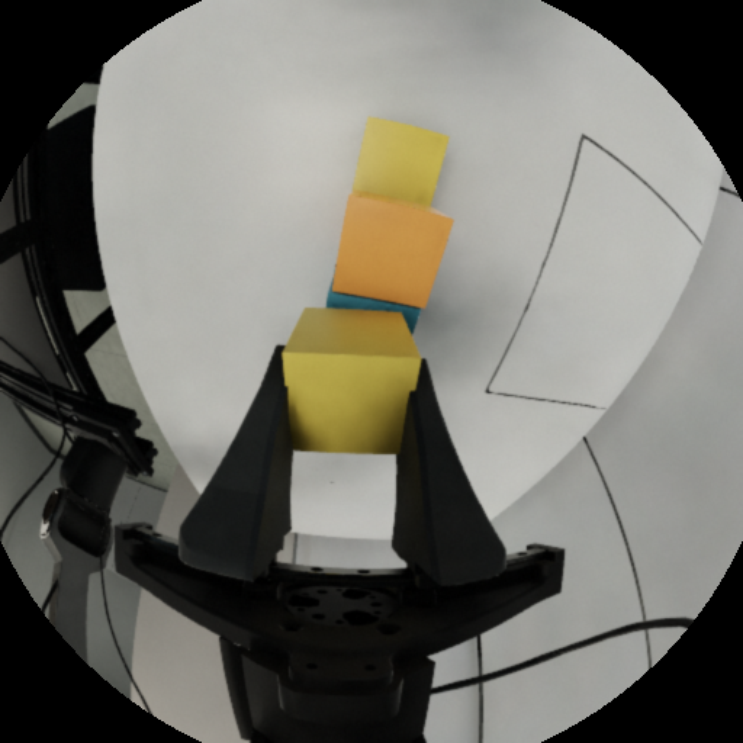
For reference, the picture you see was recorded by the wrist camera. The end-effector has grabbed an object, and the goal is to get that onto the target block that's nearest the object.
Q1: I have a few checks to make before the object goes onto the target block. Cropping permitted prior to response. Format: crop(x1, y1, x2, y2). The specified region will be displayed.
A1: crop(240, 260, 470, 490)
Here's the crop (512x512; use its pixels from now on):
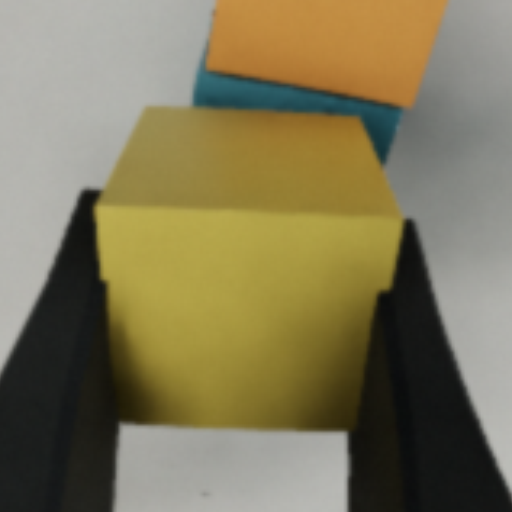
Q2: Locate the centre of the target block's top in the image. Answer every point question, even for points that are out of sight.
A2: (281, 178)
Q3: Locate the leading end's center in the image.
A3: (247, 206)
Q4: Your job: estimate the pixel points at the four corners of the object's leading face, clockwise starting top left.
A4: (144, 105), (359, 116), (335, 293), (150, 285)
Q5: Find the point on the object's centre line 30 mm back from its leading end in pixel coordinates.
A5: (244, 296)
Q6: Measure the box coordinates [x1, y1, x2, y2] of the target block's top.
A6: [173, 71, 405, 265]
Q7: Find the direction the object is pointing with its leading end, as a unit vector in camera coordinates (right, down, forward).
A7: [-0.05, -0.52, 0.85]
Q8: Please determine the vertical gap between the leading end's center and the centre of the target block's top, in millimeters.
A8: 7.5 mm
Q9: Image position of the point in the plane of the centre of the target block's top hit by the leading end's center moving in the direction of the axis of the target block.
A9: (248, 184)
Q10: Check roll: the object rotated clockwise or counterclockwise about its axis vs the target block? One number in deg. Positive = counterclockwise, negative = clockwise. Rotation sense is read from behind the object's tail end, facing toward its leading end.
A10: +7
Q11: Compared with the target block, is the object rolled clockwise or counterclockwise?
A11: Counterclockwise
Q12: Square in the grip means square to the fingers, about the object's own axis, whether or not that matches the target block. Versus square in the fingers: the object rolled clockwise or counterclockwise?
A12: Counterclockwise
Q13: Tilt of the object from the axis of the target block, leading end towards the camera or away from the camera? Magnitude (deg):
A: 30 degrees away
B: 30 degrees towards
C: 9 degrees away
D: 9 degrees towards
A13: C
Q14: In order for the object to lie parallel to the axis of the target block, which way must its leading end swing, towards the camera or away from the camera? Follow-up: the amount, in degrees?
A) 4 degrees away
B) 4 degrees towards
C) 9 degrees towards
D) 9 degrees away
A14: C
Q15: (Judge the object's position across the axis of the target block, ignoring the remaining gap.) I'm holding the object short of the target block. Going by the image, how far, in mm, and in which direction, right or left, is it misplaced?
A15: 6.5 mm, left
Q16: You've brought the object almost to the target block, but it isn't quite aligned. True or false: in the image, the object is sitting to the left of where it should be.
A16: True
